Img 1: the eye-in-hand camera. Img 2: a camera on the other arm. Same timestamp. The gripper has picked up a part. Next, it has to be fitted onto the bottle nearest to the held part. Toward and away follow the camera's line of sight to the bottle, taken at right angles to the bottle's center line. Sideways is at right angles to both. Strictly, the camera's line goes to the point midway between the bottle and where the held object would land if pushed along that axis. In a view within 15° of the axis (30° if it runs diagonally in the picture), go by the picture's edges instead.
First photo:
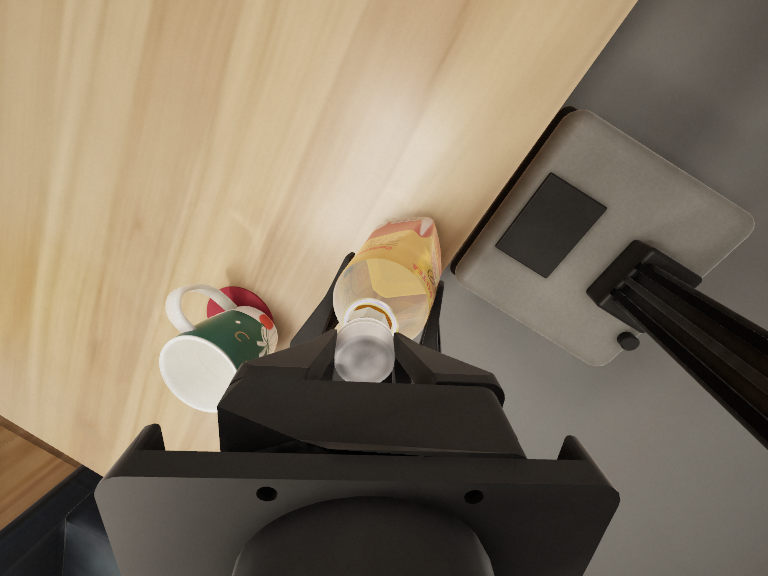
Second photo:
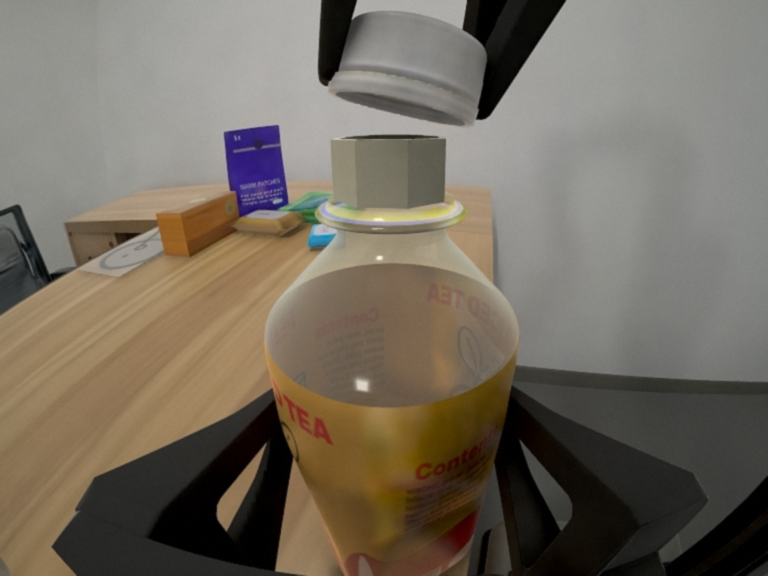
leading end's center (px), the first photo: [364, 344]
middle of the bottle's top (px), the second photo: [390, 136]
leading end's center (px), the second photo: [400, 108]
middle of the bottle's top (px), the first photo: [363, 337]
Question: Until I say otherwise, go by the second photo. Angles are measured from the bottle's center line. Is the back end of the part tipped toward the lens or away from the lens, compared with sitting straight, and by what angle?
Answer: Away from the lens, 5°
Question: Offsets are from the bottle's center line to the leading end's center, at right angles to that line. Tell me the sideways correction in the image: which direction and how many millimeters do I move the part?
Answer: Left, 2.1 mm
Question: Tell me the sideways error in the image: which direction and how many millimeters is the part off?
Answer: Right, 2.1 mm
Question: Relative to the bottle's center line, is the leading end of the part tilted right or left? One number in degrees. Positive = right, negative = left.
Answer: -14
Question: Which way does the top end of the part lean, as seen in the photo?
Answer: Right
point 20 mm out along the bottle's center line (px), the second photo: [388, 41]
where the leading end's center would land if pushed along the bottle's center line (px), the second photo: [400, 136]
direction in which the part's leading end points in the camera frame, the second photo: [-0.23, 0.89, 0.39]
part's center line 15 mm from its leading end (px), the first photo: [364, 360]
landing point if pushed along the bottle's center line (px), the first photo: [367, 338]
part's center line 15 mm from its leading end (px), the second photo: [417, 41]
